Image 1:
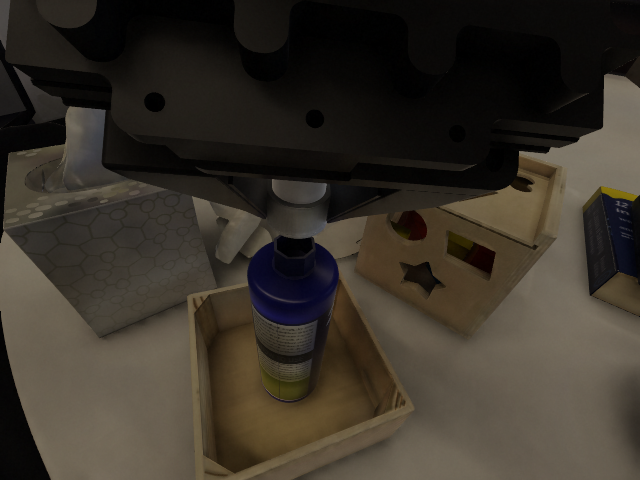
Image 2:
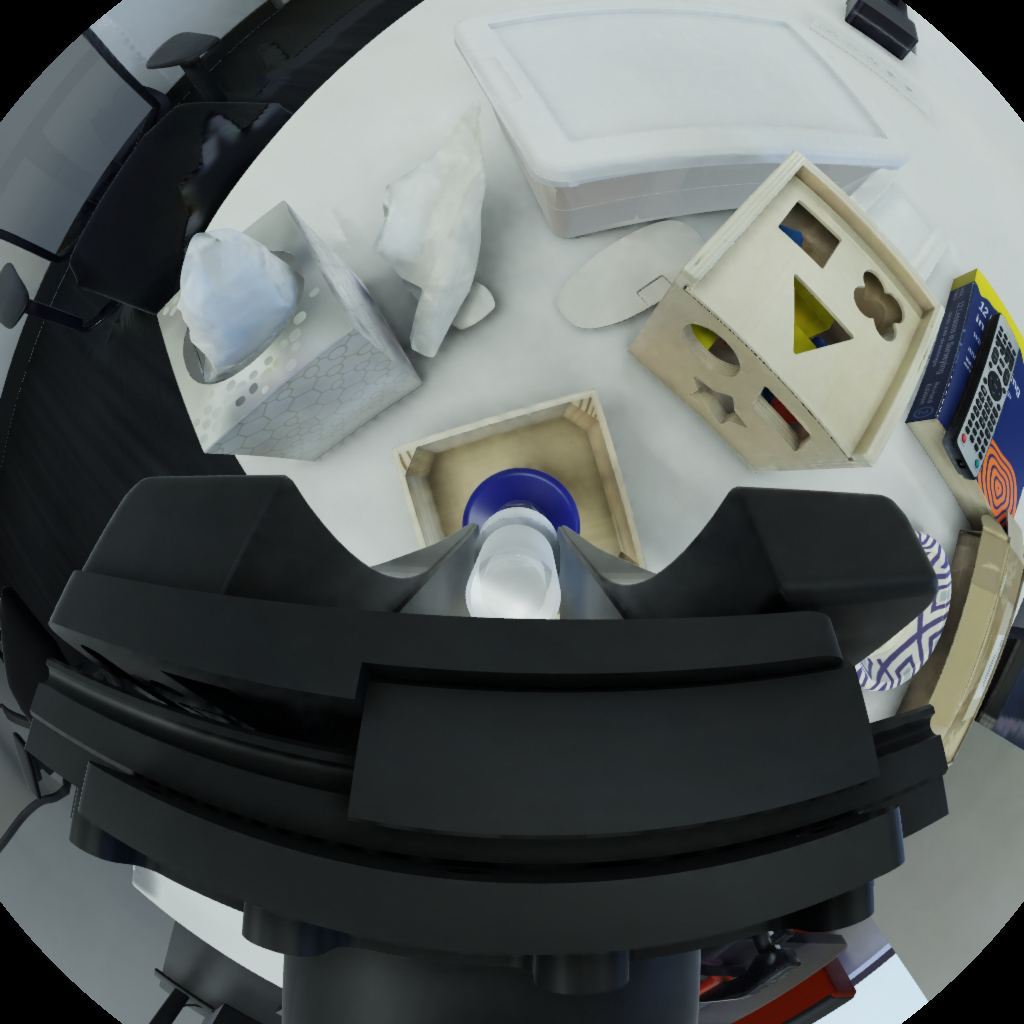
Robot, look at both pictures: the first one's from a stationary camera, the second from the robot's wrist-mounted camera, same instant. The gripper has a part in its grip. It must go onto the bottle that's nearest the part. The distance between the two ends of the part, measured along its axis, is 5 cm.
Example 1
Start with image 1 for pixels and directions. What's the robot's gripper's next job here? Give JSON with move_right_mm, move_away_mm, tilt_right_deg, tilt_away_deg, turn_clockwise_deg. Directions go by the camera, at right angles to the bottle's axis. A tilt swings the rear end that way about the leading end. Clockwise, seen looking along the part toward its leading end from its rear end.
{"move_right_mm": -0.6, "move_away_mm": 2.9, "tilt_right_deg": -1, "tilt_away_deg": 5, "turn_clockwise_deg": 0}
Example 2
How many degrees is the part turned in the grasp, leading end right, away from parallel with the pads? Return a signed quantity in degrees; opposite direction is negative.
0.5
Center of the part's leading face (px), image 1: [297, 216]
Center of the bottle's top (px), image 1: [294, 243]
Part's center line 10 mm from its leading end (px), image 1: [298, 199]
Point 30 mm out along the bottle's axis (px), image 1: [296, 194]
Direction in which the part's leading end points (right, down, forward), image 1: [-0.11, 0.67, 0.73]
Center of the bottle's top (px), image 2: [518, 532]
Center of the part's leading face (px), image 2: [517, 548]
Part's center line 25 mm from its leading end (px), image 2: [515, 568]
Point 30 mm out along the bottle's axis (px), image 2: [514, 543]
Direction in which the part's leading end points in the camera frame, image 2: [0.04, -0.15, 0.99]
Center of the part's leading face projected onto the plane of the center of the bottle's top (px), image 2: [520, 540]
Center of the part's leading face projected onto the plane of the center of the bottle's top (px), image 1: [295, 247]
